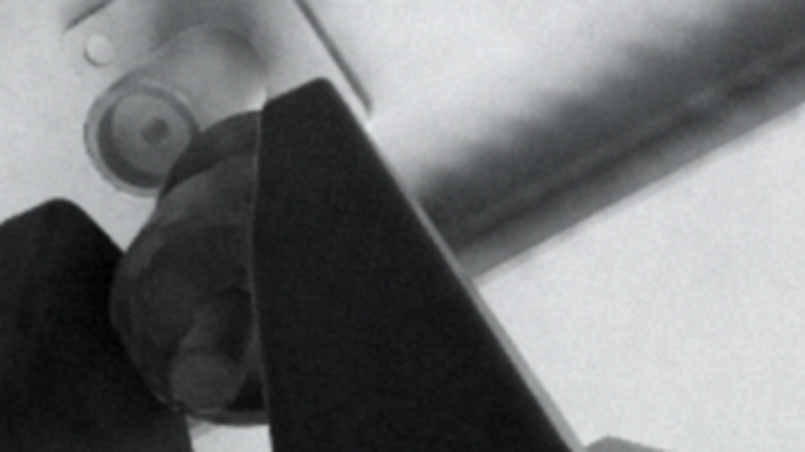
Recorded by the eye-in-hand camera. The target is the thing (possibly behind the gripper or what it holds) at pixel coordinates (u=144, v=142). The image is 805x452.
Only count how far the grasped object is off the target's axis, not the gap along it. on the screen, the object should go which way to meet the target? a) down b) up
b
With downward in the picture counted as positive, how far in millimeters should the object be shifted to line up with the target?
-4 mm
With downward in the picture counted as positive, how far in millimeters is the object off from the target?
+4 mm
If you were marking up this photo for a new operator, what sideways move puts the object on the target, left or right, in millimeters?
Left, 9 mm
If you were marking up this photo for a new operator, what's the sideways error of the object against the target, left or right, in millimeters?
Right, 9 mm
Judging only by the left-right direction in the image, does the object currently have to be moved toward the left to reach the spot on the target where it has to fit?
Yes
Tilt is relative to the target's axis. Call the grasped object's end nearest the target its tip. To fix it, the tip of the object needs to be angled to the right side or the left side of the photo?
It needs to be angled to the right side.
